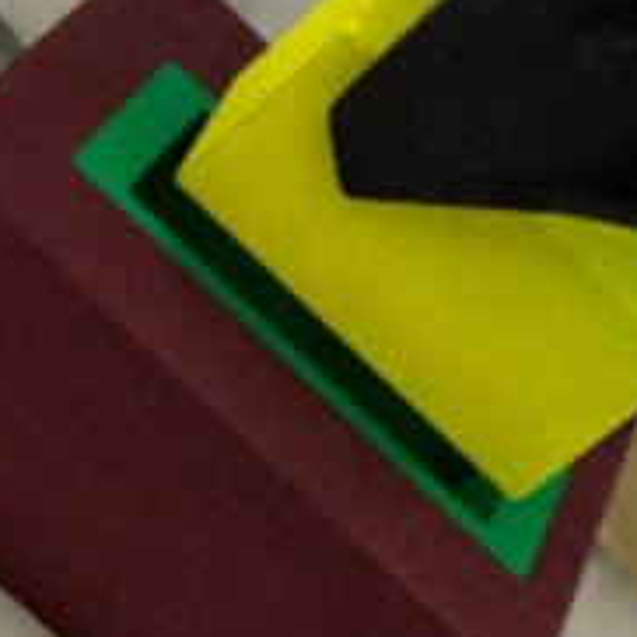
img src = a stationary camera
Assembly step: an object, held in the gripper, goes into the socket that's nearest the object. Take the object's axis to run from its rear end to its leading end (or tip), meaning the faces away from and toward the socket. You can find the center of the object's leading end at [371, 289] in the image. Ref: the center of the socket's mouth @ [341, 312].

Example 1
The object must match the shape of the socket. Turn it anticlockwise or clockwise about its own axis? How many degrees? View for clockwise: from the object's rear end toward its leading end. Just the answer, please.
5° clockwise
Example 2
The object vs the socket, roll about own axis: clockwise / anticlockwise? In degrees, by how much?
5° anticlockwise
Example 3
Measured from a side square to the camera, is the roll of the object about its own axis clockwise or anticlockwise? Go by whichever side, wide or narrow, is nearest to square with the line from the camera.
Anticlockwise
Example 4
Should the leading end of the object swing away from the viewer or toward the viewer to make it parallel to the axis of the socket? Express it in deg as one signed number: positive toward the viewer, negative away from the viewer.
3
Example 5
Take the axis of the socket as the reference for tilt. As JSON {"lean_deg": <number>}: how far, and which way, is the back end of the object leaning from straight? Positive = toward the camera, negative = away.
{"lean_deg": 3}
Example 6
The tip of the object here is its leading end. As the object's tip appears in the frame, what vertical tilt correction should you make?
Tip tilted down
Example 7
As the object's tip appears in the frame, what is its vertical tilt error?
Tip tilted up
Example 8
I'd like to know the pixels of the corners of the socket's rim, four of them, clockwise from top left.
[203, 107], [534, 420], [486, 527], [126, 191]
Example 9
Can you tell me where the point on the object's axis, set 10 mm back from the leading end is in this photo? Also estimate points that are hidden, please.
[426, 244]
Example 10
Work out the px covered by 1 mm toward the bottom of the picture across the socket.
7.9
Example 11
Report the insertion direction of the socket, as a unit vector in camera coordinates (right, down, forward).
[-0.70, 0.64, 0.33]
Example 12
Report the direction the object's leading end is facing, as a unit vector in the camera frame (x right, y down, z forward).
[-0.73, 0.57, 0.36]
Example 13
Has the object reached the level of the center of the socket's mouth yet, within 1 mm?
No
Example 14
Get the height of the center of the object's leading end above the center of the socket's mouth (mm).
5.3
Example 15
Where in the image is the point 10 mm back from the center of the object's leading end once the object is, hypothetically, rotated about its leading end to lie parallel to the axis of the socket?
[424, 239]
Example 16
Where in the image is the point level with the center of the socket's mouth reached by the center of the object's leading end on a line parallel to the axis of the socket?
[344, 315]
